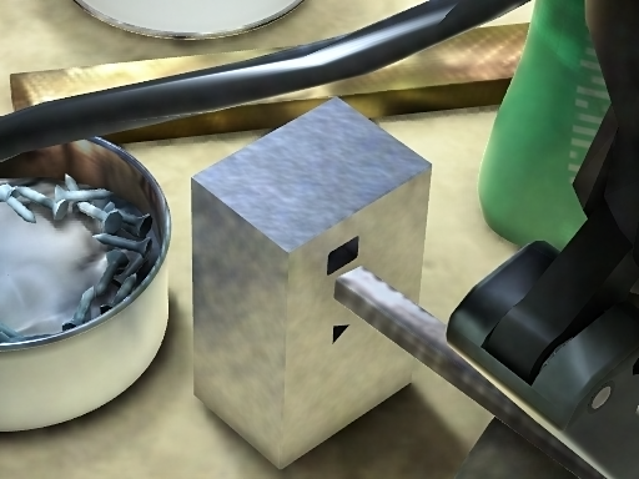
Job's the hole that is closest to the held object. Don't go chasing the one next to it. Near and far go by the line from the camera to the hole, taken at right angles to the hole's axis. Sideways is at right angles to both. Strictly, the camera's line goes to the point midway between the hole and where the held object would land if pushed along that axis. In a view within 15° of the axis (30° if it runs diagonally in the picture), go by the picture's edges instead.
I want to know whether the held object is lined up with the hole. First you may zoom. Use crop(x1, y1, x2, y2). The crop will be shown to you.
crop(240, 200, 440, 400)
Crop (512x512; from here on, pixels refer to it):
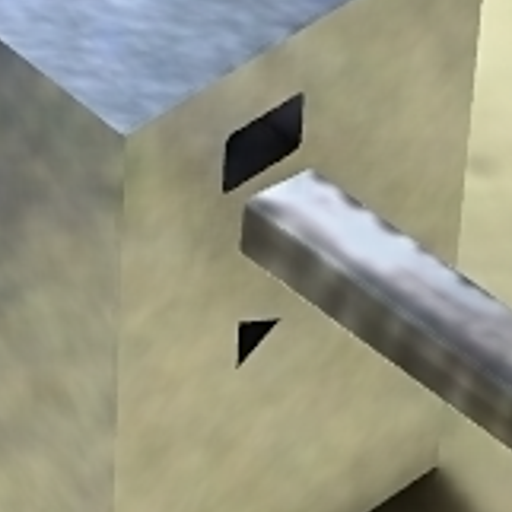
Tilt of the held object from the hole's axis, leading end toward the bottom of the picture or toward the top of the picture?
down
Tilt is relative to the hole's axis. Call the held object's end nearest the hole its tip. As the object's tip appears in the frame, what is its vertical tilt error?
Tip tilted down
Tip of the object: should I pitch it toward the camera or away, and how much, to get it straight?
Toward, 3°
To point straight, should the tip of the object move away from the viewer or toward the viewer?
toward
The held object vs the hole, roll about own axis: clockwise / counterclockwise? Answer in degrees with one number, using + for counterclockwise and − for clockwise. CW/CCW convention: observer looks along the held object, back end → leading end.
-7
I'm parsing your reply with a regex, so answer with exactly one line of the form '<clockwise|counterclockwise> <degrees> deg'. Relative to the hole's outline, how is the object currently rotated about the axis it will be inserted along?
clockwise 7 deg
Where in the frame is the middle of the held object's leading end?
(272,208)
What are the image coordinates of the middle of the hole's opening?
(263,142)
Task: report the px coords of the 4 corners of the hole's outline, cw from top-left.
(225,137), (304,89), (300,147), (222,196)
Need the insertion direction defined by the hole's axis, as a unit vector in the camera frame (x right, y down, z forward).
[-0.68, -0.52, 0.52]
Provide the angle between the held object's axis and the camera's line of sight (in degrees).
57
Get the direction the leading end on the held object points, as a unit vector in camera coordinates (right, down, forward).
[-0.67, -0.48, 0.56]
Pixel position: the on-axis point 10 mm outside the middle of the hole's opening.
(339,200)
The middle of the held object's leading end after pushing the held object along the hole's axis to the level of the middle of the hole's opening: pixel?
(234,177)
